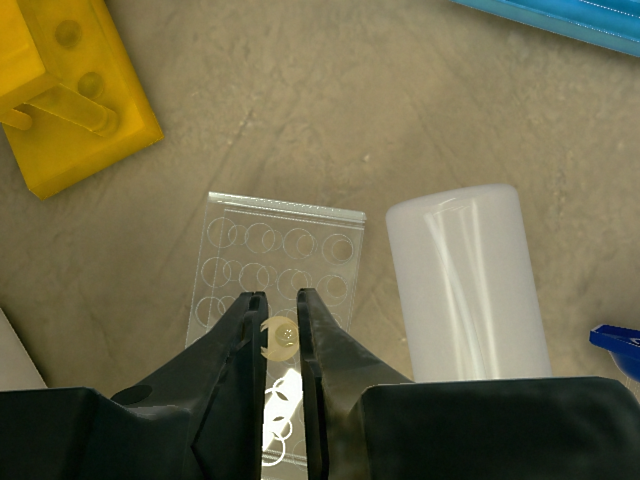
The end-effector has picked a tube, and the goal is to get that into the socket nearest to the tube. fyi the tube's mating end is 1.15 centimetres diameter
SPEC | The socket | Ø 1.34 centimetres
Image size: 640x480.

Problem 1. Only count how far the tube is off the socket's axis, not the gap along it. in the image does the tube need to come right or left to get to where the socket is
left
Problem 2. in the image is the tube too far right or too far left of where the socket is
too far right
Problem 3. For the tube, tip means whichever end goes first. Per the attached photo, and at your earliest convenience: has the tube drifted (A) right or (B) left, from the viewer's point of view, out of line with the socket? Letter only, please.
A
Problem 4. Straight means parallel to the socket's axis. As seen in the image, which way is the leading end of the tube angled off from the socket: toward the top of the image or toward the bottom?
bottom
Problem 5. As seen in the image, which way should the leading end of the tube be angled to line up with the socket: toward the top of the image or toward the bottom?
top
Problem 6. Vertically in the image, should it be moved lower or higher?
Higher
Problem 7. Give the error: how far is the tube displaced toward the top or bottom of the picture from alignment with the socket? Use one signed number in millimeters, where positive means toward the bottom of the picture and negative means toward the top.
+1.8 mm
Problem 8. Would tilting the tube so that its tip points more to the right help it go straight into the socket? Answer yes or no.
yes
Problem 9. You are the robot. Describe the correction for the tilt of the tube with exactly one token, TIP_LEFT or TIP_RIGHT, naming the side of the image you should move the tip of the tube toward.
TIP_RIGHT
